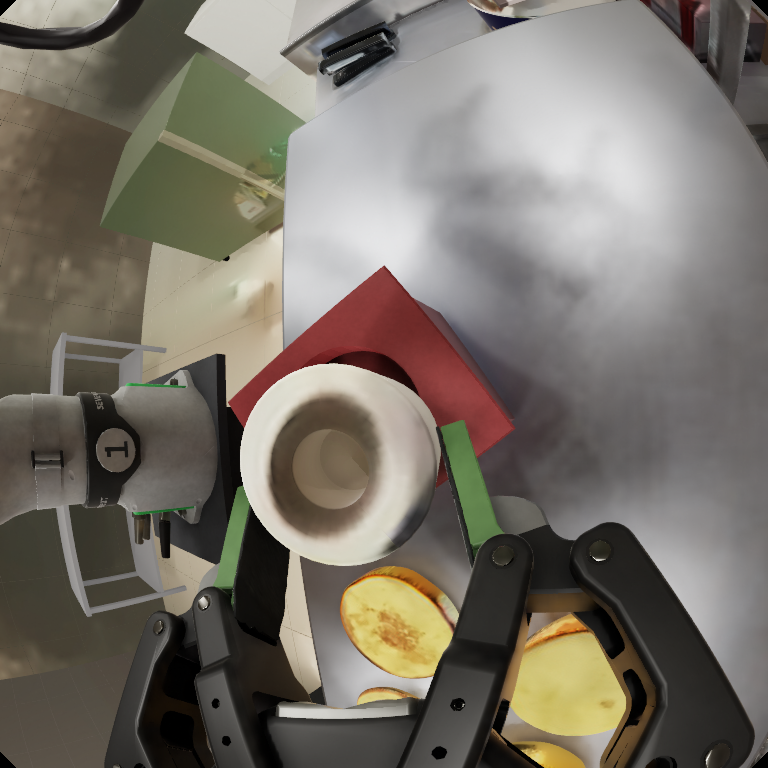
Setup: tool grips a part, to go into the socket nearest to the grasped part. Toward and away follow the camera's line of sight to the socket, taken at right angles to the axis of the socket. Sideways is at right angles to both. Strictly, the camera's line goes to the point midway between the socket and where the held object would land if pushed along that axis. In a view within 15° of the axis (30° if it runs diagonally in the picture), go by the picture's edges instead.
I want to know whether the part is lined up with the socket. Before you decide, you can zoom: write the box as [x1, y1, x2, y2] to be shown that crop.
[210, 250, 530, 570]
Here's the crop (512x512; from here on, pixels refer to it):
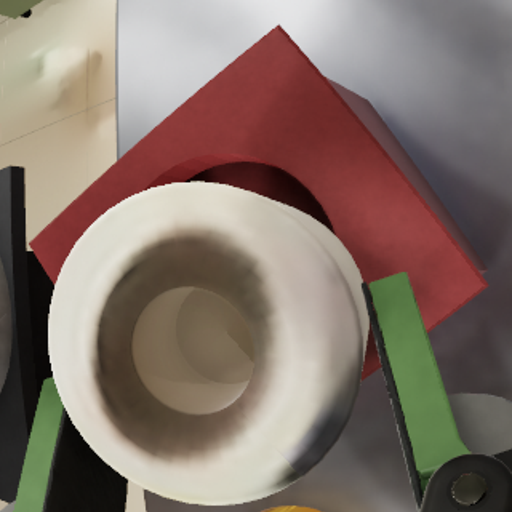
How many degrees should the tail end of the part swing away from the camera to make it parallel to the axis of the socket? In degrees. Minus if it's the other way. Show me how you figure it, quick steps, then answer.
If it were straight, the part would be seen about 16° from end-on
It's seen about 15° from end-on
Its tail end leans 16 - 15 = 1° towards the camera, so its leading end points away from the camera
Answer: 1
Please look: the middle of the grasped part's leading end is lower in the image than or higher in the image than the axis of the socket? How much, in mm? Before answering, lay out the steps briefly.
Leading end at (251, 317), socket at (222, 273)
Gap along the axis ≈ 4.0 mm
Pushed straight in, it lands at (255, 315)
Its miss has a component of 51.8 px down in the image
Scale that way ≈ 3.96 px/mm
Offset = 51.8 / 3.96 = 13.1 mm
Answer: Lower, 13.1 mm
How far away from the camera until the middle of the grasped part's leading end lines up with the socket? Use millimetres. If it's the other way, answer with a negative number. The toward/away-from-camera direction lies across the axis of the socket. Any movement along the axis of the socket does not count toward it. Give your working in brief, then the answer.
Leading end at (251, 317), socket at (222, 273)
Gap along the axis ≈ 4.0 mm
Pushed straight in, it lands at (255, 315)
Its miss has a component of 12.8 px towards the camera
Scale that way ≈ 3.79 px/mm
Offset = 12.8 / 3.79 = 3.4 mm
Answer: 3.4
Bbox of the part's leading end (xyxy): [142, 200, 369, 428]
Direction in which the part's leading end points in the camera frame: [0.18, 0.04, 0.98]
